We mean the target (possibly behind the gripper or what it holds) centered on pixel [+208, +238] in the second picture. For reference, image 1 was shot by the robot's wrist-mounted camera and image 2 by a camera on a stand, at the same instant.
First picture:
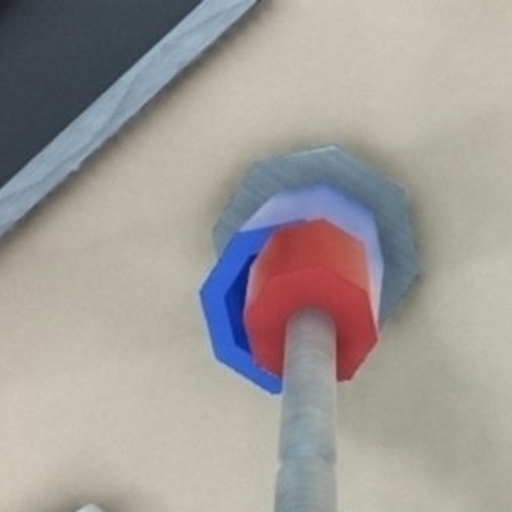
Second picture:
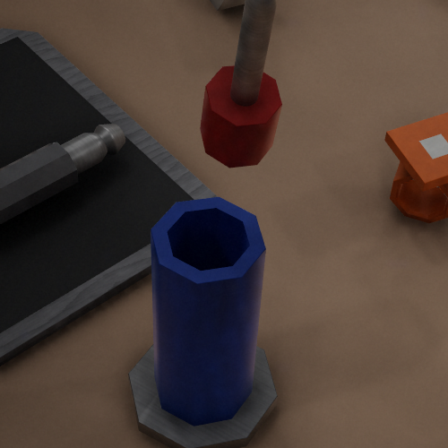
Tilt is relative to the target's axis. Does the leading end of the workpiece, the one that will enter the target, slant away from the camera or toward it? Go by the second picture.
away
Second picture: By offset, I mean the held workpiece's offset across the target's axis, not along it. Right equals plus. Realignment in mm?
-6 mm
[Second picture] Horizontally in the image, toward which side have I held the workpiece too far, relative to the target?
The right.
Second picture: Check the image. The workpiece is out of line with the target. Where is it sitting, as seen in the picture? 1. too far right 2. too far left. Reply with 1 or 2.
1
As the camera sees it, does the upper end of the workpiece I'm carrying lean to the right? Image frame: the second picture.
Yes
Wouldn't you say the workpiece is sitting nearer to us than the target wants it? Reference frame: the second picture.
No
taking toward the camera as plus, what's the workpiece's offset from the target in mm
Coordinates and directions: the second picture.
-11 mm
